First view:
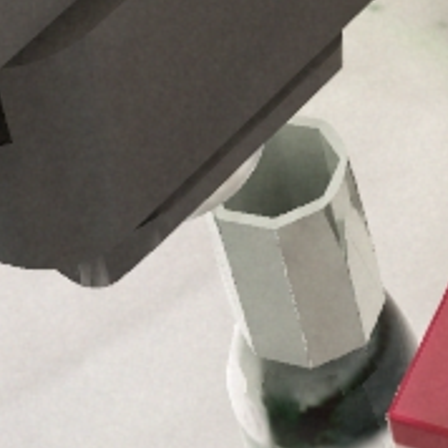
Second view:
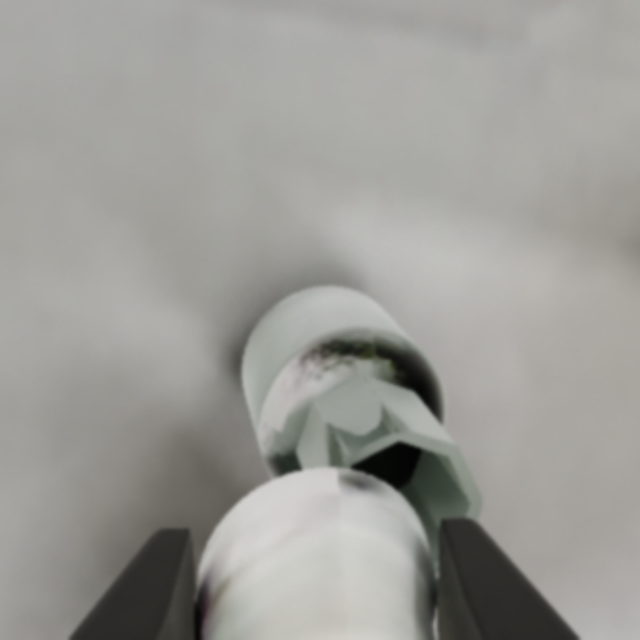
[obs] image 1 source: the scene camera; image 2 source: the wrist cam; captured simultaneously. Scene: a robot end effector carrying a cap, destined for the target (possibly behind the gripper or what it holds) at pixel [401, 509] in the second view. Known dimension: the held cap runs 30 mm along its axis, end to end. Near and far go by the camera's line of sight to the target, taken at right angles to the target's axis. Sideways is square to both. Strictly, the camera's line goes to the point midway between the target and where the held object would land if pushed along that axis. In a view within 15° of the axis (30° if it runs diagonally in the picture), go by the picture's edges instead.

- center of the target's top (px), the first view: [272, 168]
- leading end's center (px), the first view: [171, 138]
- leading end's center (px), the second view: [313, 570]
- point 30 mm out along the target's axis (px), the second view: [470, 633]
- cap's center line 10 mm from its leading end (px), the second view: [316, 626]
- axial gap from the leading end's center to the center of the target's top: 14 mm
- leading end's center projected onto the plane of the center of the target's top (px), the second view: [297, 518]
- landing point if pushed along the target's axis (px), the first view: [199, 231]

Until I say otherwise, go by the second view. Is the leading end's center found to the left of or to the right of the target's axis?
left

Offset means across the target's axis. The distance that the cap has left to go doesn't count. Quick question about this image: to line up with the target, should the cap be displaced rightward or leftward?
It should be displaced rightward.

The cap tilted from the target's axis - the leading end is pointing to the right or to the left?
right

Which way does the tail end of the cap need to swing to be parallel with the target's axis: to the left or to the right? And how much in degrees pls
right, 7°

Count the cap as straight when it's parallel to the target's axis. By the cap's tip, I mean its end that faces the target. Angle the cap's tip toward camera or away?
away

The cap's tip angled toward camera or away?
toward

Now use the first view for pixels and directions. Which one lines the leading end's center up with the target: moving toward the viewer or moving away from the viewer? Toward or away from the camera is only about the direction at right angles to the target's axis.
away

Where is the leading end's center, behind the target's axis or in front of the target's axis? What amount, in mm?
in front, 6 mm

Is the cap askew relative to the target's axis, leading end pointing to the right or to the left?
right
